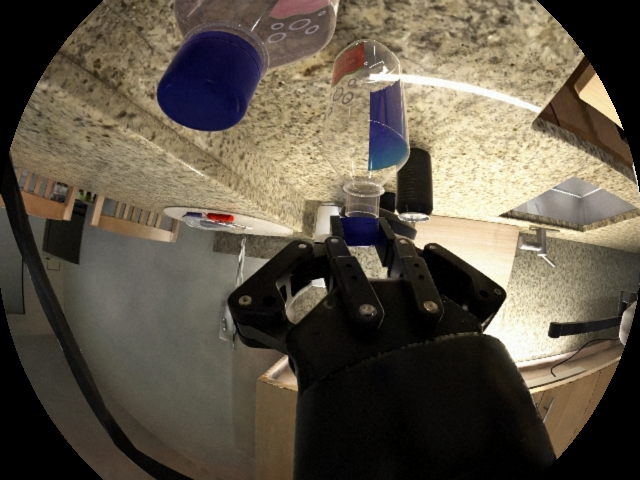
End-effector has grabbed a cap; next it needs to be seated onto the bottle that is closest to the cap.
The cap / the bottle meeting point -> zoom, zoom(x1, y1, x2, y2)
zoom(310, 180, 410, 280)
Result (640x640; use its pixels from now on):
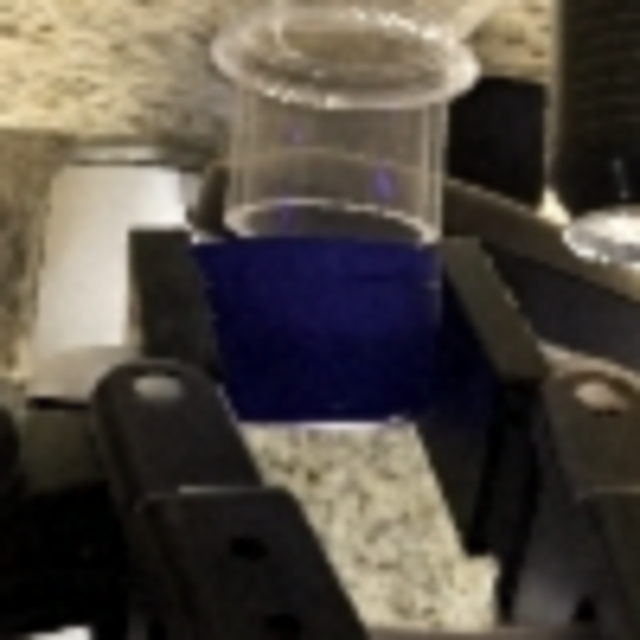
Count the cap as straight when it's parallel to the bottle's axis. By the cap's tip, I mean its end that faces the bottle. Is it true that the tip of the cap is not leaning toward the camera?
No
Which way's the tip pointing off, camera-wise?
Toward the camera.
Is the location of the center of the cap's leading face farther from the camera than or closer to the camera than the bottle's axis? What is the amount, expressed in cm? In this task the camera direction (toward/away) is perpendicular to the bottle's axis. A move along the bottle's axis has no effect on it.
Unclear from this view: probably between 1.20 cm closer and 0.10 cm farther. I'd look again from closer, or from another side.
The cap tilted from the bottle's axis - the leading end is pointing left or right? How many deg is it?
left, 4.0°
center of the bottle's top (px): [331, 229]
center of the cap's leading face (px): [310, 250]
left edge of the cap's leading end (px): [181, 248]
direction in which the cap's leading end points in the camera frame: [0.03, -1.00, 0.00]
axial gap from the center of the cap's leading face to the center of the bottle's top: 0.31 cm
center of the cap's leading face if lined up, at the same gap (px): [329, 255]
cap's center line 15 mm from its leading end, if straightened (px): [299, 379]
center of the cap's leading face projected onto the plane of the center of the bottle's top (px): [313, 224]
